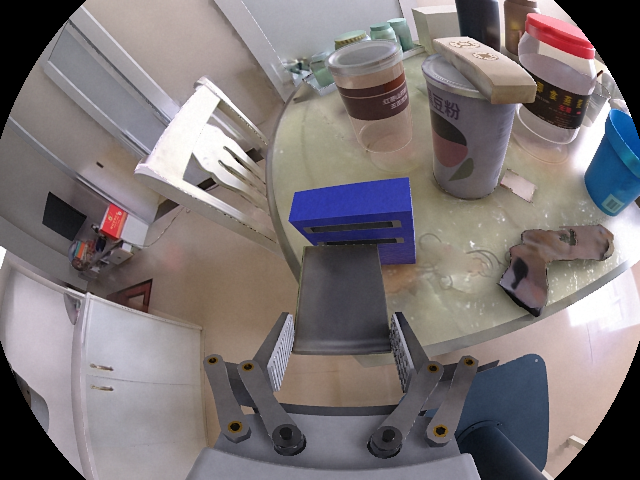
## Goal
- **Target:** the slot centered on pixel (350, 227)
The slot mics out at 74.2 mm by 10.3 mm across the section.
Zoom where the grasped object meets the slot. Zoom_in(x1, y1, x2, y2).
zoom_in(250, 190, 470, 410)
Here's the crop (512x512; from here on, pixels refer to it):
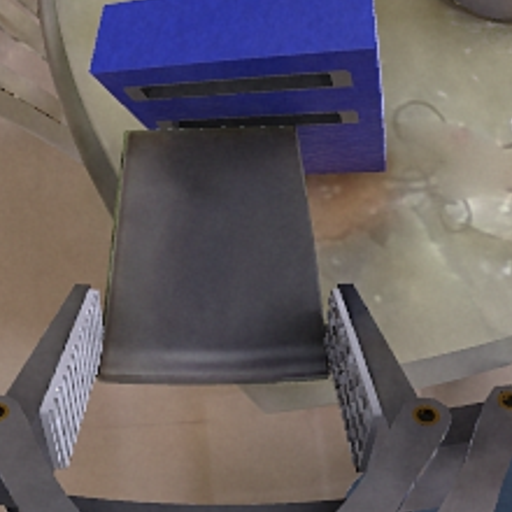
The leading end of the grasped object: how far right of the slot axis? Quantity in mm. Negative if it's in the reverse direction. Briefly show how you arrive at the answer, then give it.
Leading end at [210, 131], slot at [232, 86]
Gap along the axis ≈ 8.3 mm
Pushed straight in, it lands at [212, 113]
Its miss has a component of 18.2 px left
Scale that way ≈ 2.53 px/mm
Offset = 18.2 / 2.53 = 7.2 mm
=> -7.2
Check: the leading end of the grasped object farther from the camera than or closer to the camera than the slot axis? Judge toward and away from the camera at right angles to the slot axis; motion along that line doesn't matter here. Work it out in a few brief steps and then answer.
Leading end at [210, 131], slot at [232, 86]
Gap along the axis ≈ 8.3 mm
Pushed straight in, it lands at [212, 113]
Its miss has a component of 28.3 px farther from the camera
Scale that way ≈ 1.12 px/mm
Offset = 28.3 / 1.12 = 25.3 mm
=> farther
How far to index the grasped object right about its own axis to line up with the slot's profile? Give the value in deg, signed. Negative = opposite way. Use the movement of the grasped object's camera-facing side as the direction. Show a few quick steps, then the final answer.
Across its leading end, its midline runs from [125, 133] to [295, 129]
Matched to the slot, that would run from [131, 149] to [294, 111]
So it's rolled about 16° right
=> -16
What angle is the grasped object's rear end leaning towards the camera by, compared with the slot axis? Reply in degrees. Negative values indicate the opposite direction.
20
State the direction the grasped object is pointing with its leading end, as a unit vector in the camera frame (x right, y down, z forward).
[0.04, -0.71, 0.70]
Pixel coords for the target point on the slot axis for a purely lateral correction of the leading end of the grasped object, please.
[231, 106]
